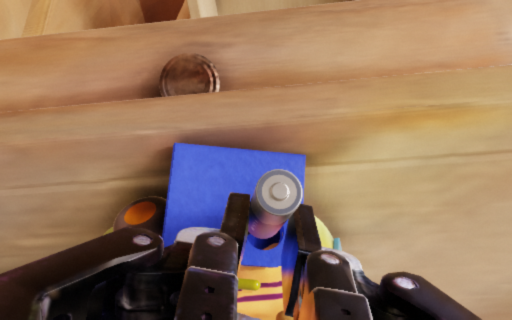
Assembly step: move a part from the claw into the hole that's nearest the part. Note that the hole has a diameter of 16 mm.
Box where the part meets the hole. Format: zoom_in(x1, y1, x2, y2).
zoom_in(230, 190, 330, 290)
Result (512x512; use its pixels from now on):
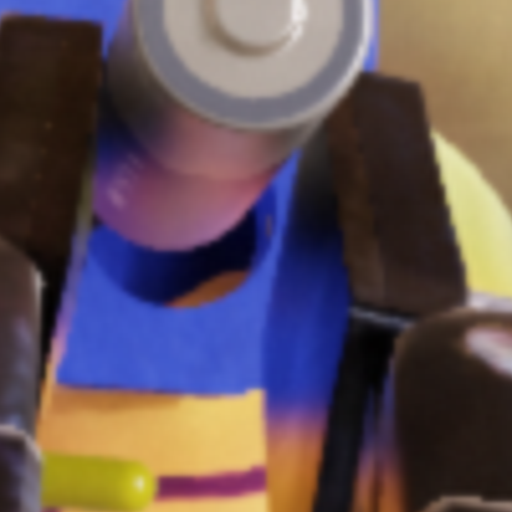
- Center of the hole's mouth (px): (178, 207)
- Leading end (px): (168, 157)
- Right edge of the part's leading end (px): (261, 158)
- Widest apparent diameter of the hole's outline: 200 px
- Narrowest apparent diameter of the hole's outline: 195 px
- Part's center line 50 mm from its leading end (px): (254, 6)
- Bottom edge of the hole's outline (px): (178, 308)
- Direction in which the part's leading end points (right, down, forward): [-0.08, 0.29, 0.95]

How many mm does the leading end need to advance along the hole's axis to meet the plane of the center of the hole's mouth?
Unclear when looking along the axis: about 0 to 20 mm. A look from the side would help.
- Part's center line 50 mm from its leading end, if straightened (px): (251, 12)

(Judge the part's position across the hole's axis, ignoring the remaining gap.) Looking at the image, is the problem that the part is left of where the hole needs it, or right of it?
It's left of it.

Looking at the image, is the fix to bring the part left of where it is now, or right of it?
The fix is to bring it right.

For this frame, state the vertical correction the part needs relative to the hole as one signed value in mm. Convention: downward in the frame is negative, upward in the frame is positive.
-1.5 mm

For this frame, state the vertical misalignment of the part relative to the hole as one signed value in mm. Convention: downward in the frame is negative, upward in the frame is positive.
+1.5 mm
